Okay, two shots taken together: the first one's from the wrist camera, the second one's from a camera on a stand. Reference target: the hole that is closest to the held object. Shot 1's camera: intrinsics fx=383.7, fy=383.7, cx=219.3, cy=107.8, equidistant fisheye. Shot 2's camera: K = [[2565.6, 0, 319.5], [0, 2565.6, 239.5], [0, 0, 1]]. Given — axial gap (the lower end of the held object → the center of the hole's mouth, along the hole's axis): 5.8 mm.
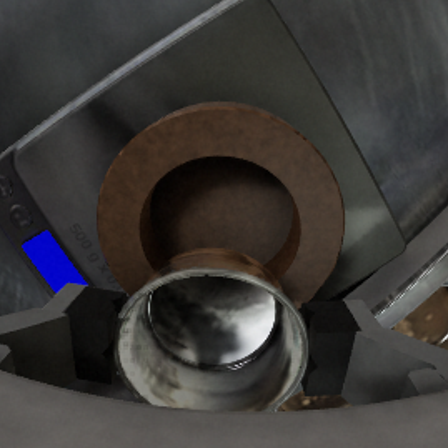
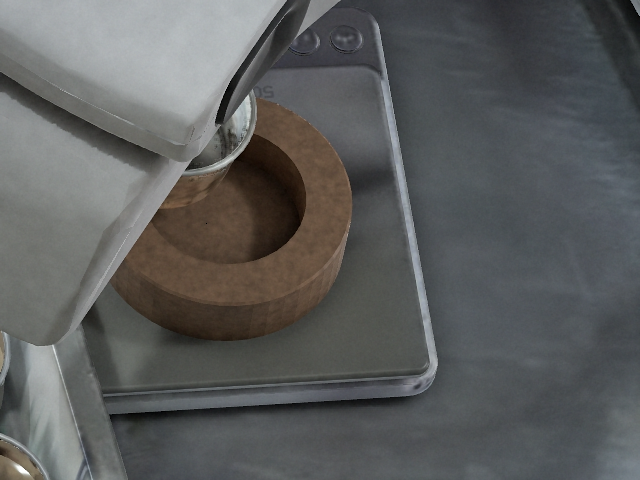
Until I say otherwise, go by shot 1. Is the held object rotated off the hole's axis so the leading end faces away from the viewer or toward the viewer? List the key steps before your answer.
If it were straight, the held object would be seen about 36° from end-on
It's seen about 26° from end-on
Its rear end leans 36 - 26 = 10° toward the viewer, so its leading end points away from the viewer
So: away

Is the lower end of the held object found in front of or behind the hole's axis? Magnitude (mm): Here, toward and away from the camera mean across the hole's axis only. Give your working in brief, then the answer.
Shot 1: leading end at [212, 313], hole at [219, 235]
Shot 2: leading end at [156, 145], hole at [225, 194]
Let g be the gap along the axis, d the offset away from shot 1's camera, and s the offset to the right in shot 1
s ≈ 0.0 mm
In shot 1 it looks 21.8 mm out along the axis: 0.41 g + 0.91 d = 21.8
In shot 2 it looks 10.3 mm out along the axis: 0.56 g + 0.33 d - 0.76 s = 10.3
Solving: g = 5.8 mm, d = 21.3 mm
So: behind, 21.3 mm

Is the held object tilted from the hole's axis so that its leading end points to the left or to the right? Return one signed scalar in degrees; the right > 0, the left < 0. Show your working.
Leading end at [212, 313]
20 mm back along its center line: [210, 350]
If it were straight, that would be at [208, 361]
The difference has a component of 0.5 px to the right
At about 4.53 px/mm, that's 0.5 / 4.53 = 0.1 mm
Its rear end leans asin(0.1 / 20) = 0° that way
So: 0
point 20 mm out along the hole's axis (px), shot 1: [216, 271]
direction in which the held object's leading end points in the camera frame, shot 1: [0.01, 0.09, 1.00]
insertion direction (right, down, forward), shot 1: [0.03, -0.09, 1.00]
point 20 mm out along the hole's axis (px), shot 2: [231, 151]
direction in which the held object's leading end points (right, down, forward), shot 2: [-0.25, 0.45, 0.86]
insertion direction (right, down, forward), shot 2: [-0.11, 0.54, 0.84]
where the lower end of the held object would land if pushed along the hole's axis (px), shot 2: [155, 157]
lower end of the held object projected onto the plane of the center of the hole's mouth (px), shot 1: [213, 301]

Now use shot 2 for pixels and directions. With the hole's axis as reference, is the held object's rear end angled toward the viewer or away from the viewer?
toward

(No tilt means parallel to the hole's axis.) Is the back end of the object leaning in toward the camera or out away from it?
toward

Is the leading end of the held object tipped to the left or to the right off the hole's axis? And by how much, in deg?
left, 9 degrees

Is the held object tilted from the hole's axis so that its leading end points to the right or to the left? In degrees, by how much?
left, 9 degrees
